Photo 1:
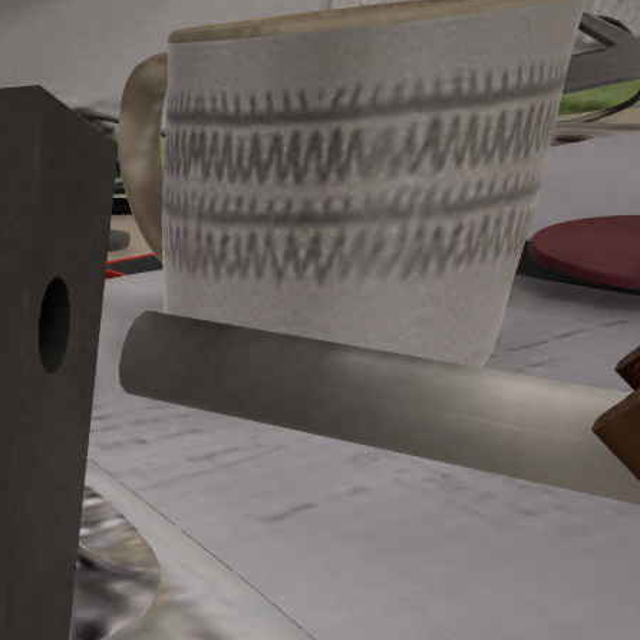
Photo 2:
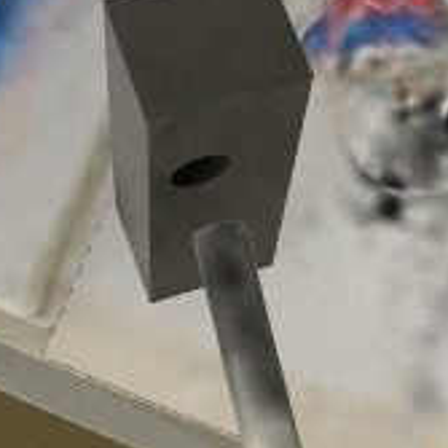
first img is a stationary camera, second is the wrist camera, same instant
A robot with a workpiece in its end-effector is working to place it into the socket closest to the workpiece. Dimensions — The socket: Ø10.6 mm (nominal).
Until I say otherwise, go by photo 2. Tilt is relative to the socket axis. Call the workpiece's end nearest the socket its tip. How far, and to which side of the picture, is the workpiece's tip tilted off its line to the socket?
7.2° to the right
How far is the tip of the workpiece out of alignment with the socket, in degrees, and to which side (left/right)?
7.2 degrees, right
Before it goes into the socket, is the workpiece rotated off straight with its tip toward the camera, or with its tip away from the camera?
It's rotated with its tip toward the camera.
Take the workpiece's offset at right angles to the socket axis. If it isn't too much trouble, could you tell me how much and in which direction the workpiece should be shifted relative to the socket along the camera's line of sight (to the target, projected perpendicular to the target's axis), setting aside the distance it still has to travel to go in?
2.4 mm toward the camera
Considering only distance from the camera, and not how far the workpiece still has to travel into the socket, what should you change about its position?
Move it closer to the camera
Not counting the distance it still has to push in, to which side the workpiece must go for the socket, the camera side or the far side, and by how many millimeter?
To the camera side, 2.4 mm.
